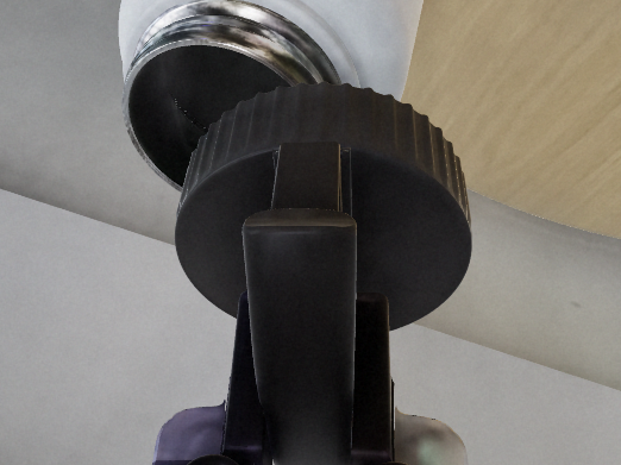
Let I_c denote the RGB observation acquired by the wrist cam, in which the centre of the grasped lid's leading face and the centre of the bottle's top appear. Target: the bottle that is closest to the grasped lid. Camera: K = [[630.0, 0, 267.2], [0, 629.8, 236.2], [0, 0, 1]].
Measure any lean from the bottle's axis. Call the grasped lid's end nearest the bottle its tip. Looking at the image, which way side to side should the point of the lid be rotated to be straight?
Right

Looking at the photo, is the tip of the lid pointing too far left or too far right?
It's pointing too far left.

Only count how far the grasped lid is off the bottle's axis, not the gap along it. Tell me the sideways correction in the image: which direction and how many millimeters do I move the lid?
Left, 30.6 mm

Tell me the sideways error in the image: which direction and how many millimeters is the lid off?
Right, 30.6 mm

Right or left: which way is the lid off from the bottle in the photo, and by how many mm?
Right, 30.6 mm
